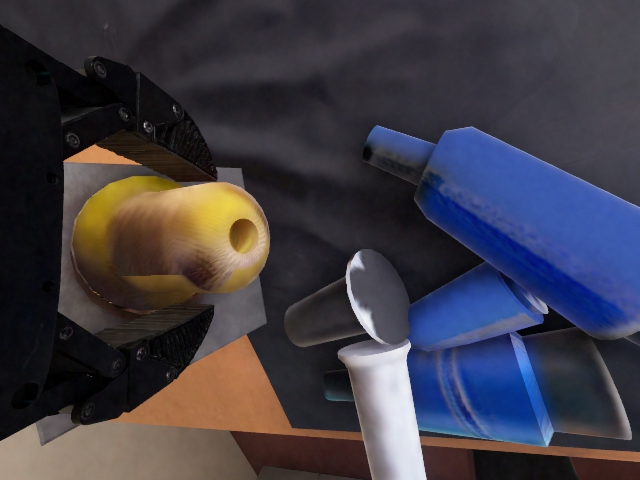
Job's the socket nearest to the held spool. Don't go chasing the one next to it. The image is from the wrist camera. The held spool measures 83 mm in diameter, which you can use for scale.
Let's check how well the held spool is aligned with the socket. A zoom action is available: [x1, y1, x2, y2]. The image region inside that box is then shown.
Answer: [0, 30, 380, 410]
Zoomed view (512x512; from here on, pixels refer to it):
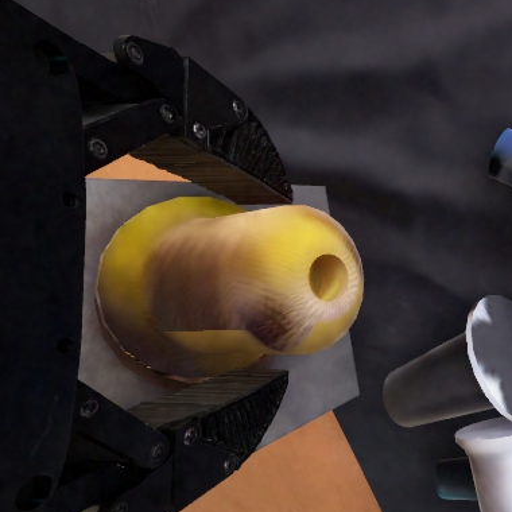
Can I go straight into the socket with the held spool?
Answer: Not yet. Move the held spool 5.2 mm toward the bottom of the picture and 6.8 mm further from the camera. Then slide it straight in.
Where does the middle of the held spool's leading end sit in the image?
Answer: [210, 286]
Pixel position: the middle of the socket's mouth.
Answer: [215, 297]
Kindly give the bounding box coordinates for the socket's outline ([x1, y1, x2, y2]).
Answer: [109, 213, 289, 382]
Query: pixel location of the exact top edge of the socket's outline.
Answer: [208, 213]
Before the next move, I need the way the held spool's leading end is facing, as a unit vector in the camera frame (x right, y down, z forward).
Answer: [-0.79, 0.04, 0.61]
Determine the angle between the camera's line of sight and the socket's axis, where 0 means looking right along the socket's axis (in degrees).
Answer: 24°
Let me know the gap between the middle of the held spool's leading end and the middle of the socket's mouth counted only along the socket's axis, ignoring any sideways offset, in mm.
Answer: 11.3 mm
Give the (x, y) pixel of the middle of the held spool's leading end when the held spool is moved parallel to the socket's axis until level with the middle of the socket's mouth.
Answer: [199, 287]
